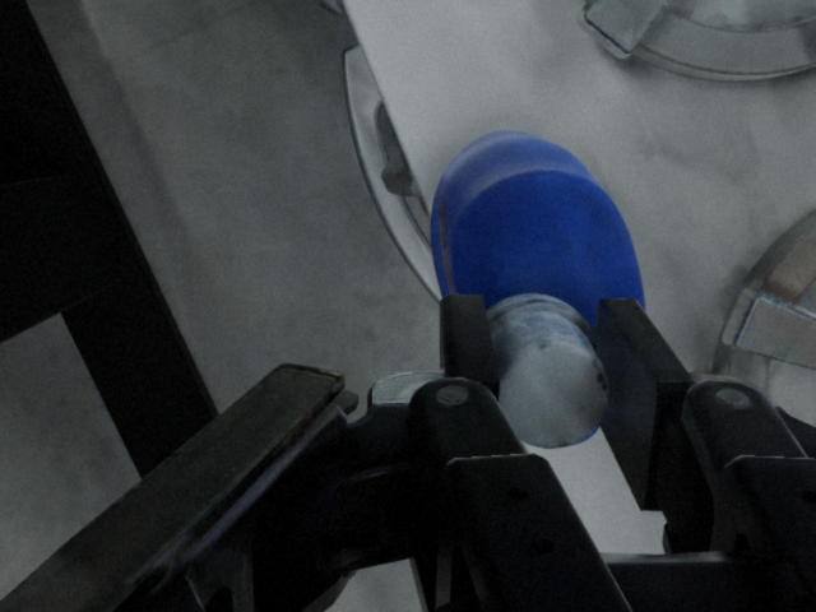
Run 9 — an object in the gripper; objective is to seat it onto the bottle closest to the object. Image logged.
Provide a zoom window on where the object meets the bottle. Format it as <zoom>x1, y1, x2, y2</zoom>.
<zoom>390, 220, 660, 490</zoom>
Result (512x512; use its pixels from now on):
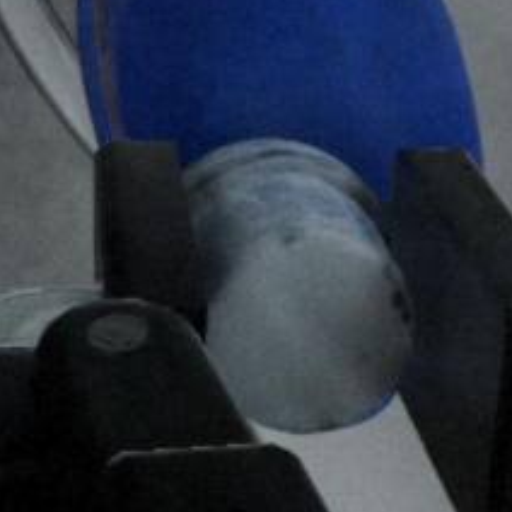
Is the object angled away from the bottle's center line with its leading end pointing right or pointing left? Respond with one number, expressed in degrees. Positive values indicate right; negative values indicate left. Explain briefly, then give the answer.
Leading end at (263, 261)
20 mm back along its center line: (301, 319)
If it were straight, that would be at (284, 316)
The difference has a component of 16.5 px right
At about 11.14 px/mm, that's 16.5 / 11.14 = 1.5 mm
Its back end leans asin(1.5 / 20) = 4° that way, so its leading end points left
Answer: -4
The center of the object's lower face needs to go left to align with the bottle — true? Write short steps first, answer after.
Leading end at (263, 261), bottle at (330, 218)
Gap along the axis ≈ 5.8 mm
Pushed straight on, it lands at (257, 247)
Its miss has a component of 71.9 px left
Scale that way ≈ 9.64 px/mm
Offset = 71.9 / 9.64 = 7.5 mm
Answer: no
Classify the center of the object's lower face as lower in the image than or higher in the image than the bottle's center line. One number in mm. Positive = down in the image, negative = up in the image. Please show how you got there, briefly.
Leading end at (263, 261), bottle at (330, 218)
Gap along the axis ≈ 5.8 mm
Pushed straight on, it lands at (257, 247)
Its miss has a component of 29.5 px down in the image
Scale that way ≈ 9.39 px/mm
Offset = 29.5 / 9.39 = 3.1 mm
Answer: 3.1
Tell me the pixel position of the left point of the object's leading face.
(137, 262)
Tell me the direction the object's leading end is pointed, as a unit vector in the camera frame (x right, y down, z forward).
[-0.04, -0.21, 0.98]
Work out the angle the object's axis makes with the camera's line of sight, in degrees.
18
